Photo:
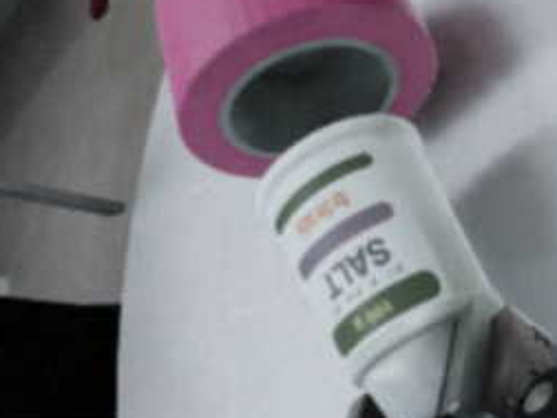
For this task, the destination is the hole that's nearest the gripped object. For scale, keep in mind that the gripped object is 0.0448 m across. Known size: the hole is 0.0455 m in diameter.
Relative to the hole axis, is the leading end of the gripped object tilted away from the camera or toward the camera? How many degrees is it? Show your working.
If it were straight, the gripped object would be seen about 61° from end-on
It's seen about 62° from end-on
Its tail end leans 62 - 61 = 1° away from the camera, so its leading end points toward the camera
Answer: toward, 1 degree

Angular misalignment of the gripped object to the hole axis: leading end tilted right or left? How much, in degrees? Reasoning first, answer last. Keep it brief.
Leading end at (337, 170)
50 mm back along its center line: (428, 343)
If it were straight, that would be at (405, 352)
The difference has a component of 24.8 px right
At about 4.5 px/mm, that's 24.8 / 4.5 = 5.5 mm
Its tail end leans asin(5.5 / 50) = 6° that way, so its leading end points left
Answer: left, 6 degrees

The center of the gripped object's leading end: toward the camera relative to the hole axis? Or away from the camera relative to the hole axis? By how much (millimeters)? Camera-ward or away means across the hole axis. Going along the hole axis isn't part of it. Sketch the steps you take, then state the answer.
Leading end at (337, 170), hole at (311, 103)
Gap along the axis ≈ 22.7 mm
Pushed straight in, it lands at (312, 102)
Its miss has a component of 1.5 px toward the camera
Scale that way ≈ 2.13 px/mm
Offset = 1.5 / 2.13 = 0.7 mm
Answer: toward, 0.7 mm
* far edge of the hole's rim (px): (326, 145)
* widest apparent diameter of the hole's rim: 167 px
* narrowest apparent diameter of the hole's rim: 97 px
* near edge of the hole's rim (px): (293, 53)
